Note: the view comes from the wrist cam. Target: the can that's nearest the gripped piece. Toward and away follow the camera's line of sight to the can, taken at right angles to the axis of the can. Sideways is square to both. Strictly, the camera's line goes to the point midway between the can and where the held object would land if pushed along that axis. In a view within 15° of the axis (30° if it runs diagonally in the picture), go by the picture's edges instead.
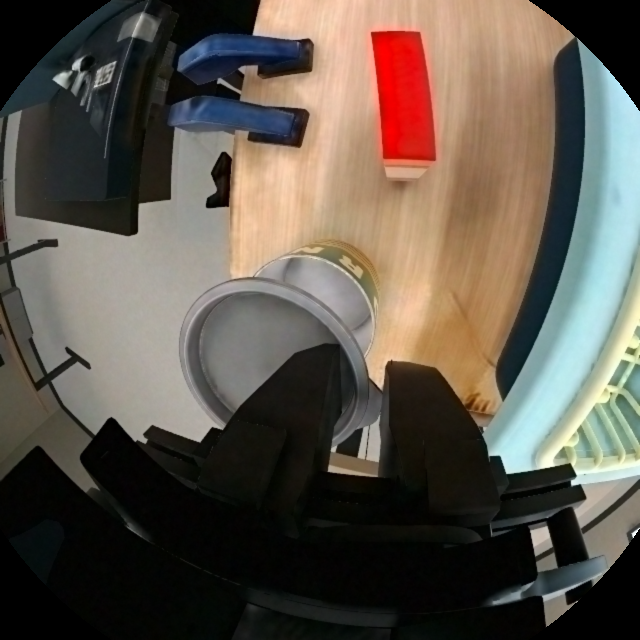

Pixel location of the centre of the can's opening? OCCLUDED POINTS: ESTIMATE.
(304, 324)

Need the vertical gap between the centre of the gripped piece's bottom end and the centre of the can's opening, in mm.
36.8

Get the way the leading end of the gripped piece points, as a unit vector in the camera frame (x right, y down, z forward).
[0.21, -0.35, 0.91]

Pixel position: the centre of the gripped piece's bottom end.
(271, 370)

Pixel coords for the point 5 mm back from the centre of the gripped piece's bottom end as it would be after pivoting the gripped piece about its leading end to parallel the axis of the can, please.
(265, 379)

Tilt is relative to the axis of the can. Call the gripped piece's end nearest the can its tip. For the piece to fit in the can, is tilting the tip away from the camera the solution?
No

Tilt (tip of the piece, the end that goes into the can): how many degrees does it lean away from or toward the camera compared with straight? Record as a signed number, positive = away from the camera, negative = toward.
6°

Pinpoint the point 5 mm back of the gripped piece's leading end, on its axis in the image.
(265, 378)

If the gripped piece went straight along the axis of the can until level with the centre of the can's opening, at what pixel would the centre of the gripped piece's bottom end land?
(304, 324)
